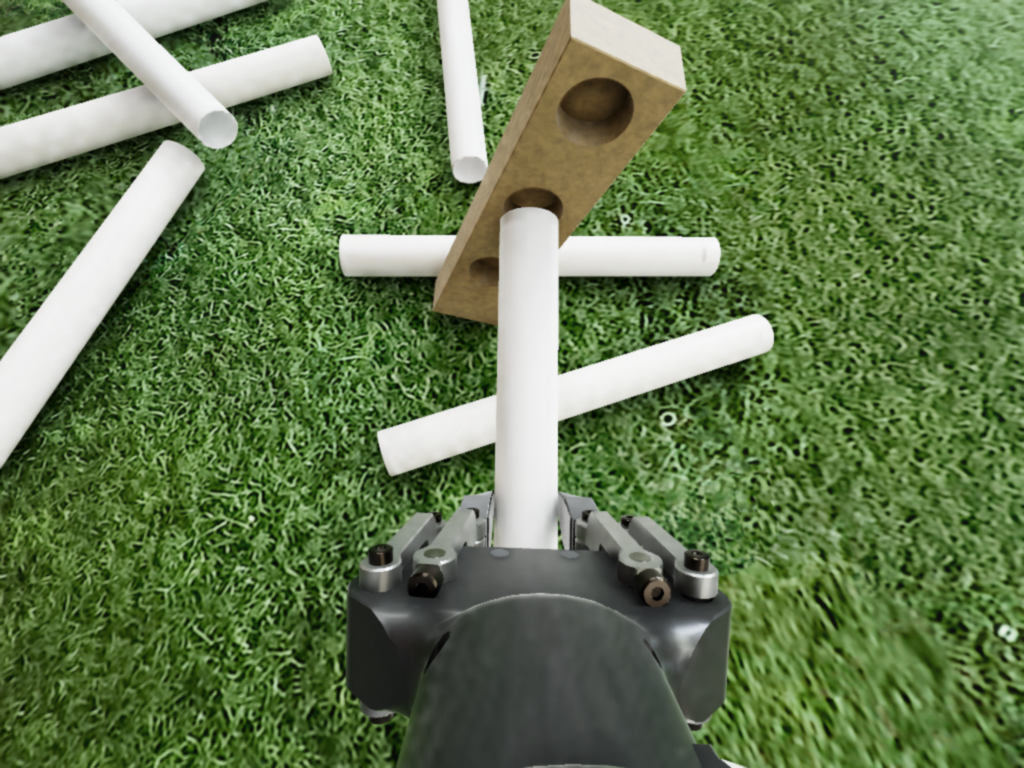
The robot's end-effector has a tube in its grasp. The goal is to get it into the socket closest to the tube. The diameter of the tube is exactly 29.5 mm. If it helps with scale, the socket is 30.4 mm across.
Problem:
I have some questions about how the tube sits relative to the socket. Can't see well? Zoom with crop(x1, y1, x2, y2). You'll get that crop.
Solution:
crop(410, 160, 680, 430)
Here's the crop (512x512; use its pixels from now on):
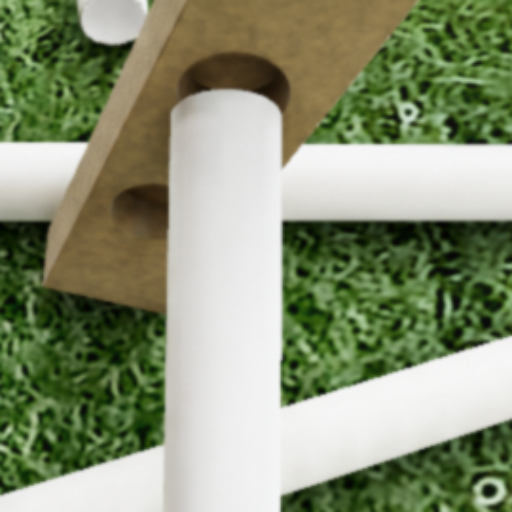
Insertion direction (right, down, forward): [0.03, -0.93, 0.37]
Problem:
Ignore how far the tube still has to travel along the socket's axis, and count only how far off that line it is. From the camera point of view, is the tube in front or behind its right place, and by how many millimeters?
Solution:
Behind, 3.4 mm
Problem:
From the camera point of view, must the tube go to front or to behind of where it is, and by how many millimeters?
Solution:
To front, 3.4 mm
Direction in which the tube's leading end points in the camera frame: [0.02, -0.99, 0.14]
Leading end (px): (225,117)
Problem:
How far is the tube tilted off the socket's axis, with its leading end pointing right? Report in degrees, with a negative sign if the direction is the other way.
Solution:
-1
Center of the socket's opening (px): (233,95)
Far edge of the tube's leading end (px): (225,142)
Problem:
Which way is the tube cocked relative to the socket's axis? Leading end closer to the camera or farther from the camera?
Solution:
Closer
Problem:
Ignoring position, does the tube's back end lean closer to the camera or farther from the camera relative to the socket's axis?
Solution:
Farther
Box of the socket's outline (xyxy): [176, 52, 290, 133]
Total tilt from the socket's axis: 14°
